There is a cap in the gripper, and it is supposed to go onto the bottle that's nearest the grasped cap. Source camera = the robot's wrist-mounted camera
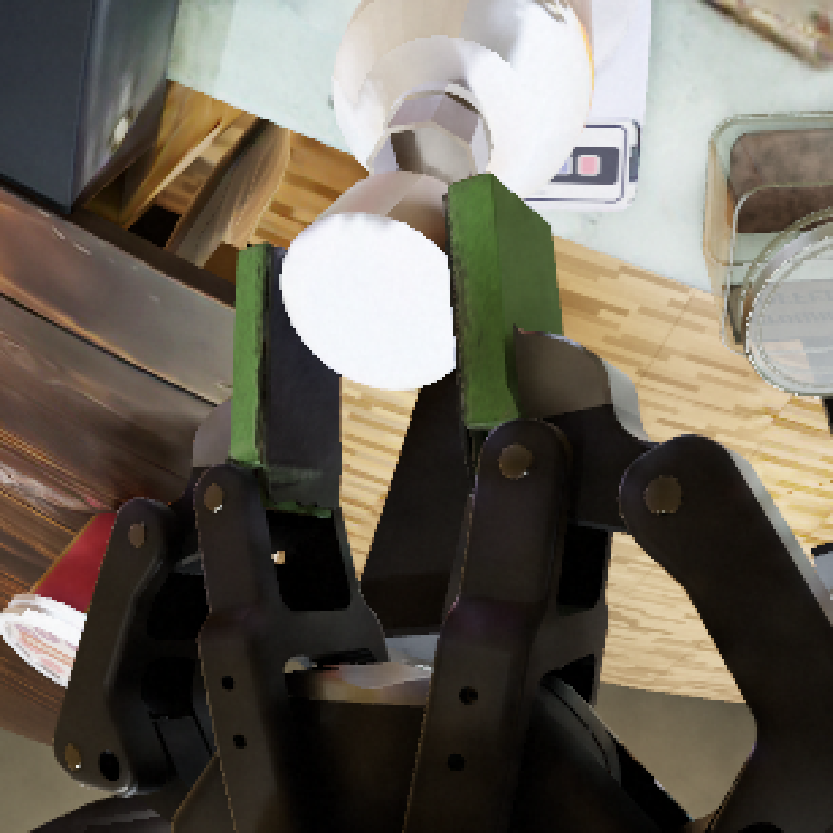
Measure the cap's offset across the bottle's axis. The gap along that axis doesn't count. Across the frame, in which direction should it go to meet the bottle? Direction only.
left
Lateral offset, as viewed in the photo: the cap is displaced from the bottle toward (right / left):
Right
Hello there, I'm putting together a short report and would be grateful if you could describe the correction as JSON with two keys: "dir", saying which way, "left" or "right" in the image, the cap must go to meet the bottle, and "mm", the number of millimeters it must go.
{"dir": "left", "mm": 3.8}
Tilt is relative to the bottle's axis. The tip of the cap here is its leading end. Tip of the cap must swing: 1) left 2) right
1
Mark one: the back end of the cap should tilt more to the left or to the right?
right
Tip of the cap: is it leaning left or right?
Right.
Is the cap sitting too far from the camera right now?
No
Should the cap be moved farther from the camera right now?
Yes
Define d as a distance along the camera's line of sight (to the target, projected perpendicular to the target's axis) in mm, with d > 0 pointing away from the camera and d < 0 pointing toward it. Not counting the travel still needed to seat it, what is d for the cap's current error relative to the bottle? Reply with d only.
-6.9
